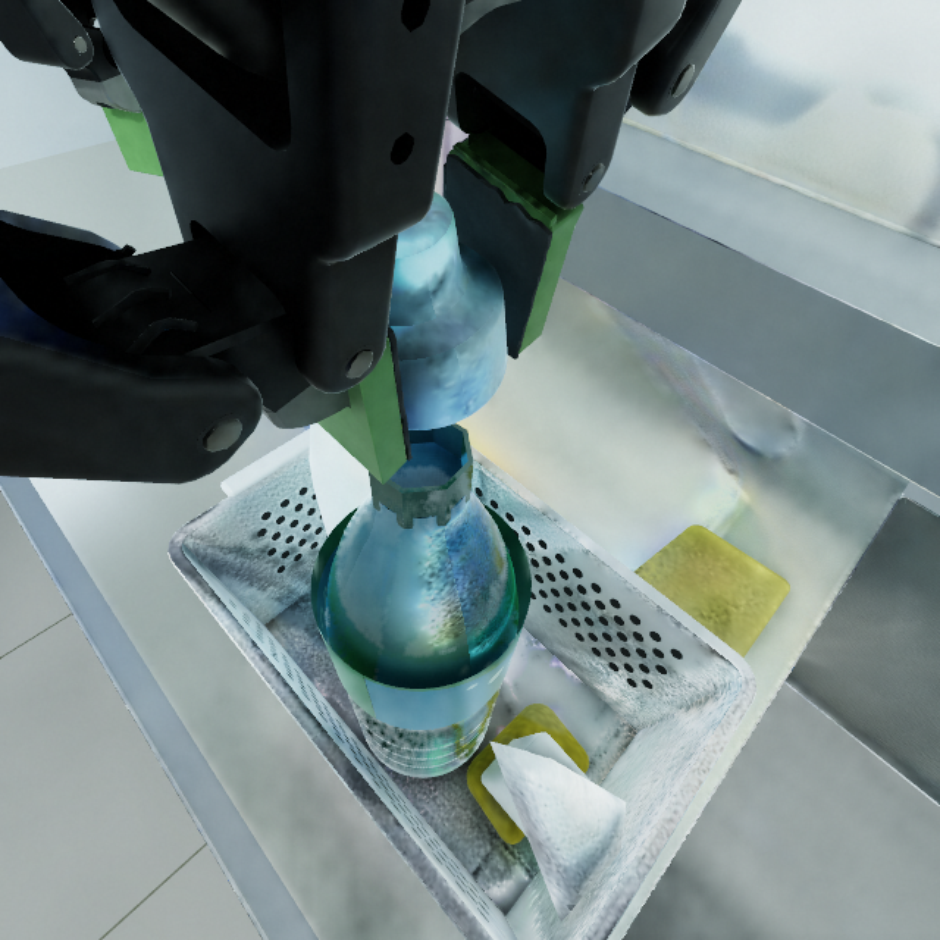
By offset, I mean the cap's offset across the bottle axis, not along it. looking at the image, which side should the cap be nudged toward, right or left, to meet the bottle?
left
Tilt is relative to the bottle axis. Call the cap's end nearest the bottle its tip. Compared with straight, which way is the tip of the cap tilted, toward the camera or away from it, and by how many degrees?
Away from the camera, 7.5°
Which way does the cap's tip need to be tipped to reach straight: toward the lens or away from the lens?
Toward the lens, by 7.5°.
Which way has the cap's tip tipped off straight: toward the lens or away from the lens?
Away from the lens, by 7.5°.
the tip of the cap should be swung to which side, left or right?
left
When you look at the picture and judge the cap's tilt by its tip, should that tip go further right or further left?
The tip should go further left.
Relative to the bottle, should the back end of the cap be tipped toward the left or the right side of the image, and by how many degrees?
Toward the right side, 8.1 degrees
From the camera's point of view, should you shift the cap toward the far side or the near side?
The far side
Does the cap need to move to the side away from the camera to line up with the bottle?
Yes
